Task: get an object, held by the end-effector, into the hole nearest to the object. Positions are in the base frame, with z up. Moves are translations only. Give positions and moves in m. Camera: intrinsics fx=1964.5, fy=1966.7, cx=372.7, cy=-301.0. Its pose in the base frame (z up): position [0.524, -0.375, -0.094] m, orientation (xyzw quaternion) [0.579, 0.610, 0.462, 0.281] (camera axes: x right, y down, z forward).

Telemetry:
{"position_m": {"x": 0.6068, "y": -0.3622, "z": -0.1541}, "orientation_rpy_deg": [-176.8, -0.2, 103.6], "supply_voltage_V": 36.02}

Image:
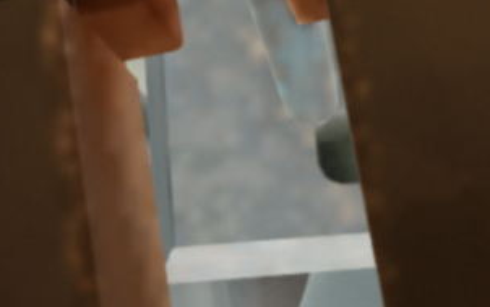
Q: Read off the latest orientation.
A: [-176.8, -0.2, 103.6]
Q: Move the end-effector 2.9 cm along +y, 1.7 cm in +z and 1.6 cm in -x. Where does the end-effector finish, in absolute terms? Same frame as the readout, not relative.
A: {"x": 0.5908, "y": -0.3332, "z": -0.1371}
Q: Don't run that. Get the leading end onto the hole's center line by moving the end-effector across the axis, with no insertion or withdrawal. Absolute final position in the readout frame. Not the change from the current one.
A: {"x": 0.6068, "y": -0.3534, "z": -0.1512}
